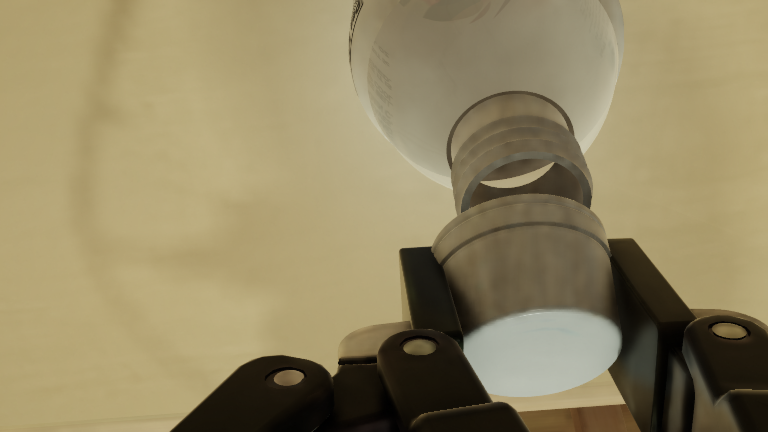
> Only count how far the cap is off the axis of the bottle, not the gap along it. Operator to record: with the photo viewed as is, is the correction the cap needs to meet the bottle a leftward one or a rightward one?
Rightward

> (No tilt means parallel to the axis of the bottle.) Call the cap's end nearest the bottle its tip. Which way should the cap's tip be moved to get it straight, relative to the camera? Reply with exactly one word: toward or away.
away

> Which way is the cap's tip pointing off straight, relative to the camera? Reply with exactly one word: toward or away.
toward

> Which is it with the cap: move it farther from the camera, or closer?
Move it closer to the camera, 3.5 mm.

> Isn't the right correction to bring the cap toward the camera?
Yes

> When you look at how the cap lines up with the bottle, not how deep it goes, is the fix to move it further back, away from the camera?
No
